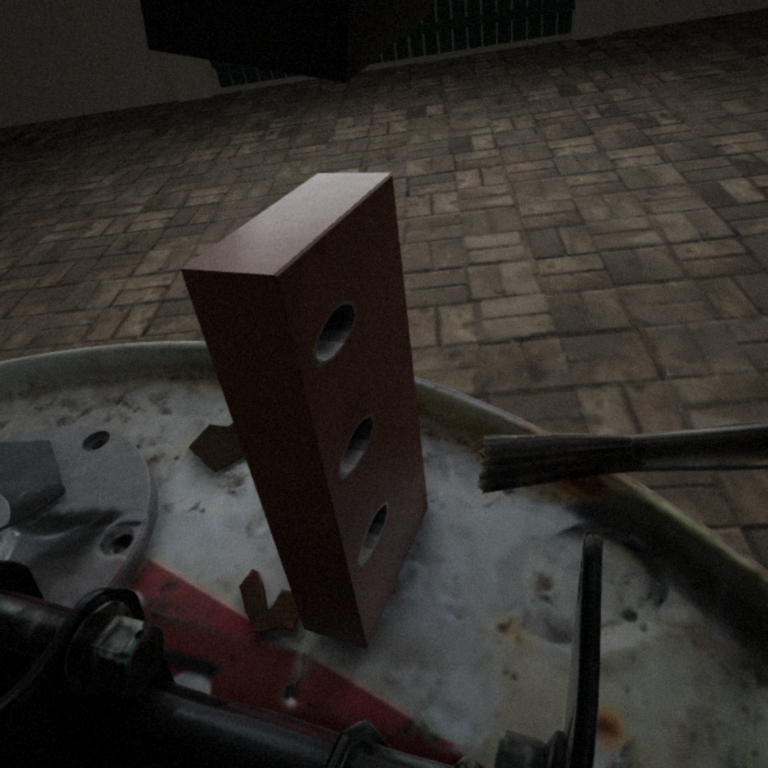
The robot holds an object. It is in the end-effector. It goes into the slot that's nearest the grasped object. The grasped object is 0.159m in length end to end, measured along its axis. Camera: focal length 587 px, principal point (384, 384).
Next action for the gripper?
Tilt the object's back end 12 deg down in the image and 5 deg away from the camera, pivoting on its leading end. Shift the object 3.1 mm away from the camera. Then guide it straight in.

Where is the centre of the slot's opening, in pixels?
(357, 444)

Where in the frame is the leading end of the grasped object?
(479, 463)

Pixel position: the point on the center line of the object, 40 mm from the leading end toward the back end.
(686, 455)

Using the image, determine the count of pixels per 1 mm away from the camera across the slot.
1.6

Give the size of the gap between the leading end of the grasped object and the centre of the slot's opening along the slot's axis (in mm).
30.2 mm

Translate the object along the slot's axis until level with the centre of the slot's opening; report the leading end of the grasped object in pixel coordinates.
(353, 440)

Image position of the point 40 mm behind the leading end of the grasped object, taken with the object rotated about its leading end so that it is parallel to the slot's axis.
(684, 499)

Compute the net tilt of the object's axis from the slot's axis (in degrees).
13 deg
